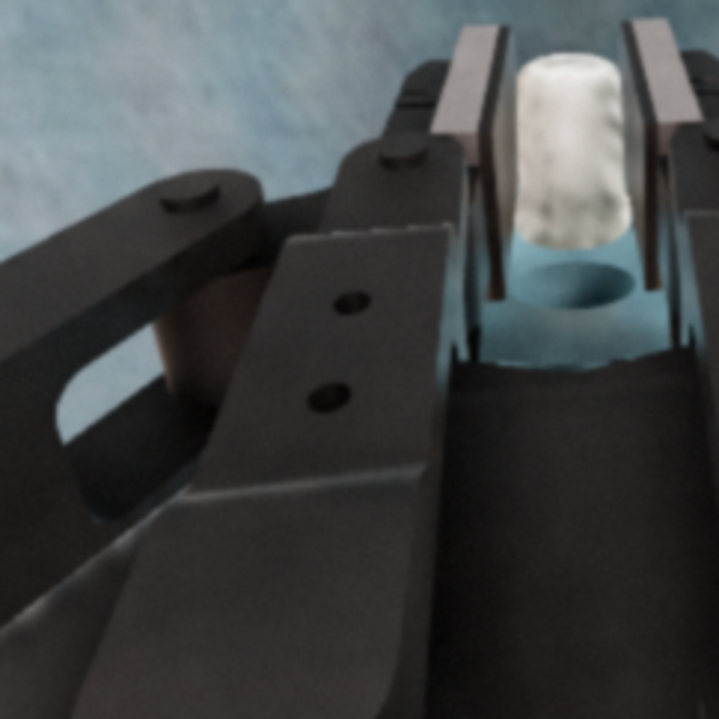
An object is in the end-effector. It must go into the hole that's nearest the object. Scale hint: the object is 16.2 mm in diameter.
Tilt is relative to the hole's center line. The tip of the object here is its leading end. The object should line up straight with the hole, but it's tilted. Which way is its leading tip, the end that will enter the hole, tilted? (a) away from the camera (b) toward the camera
a
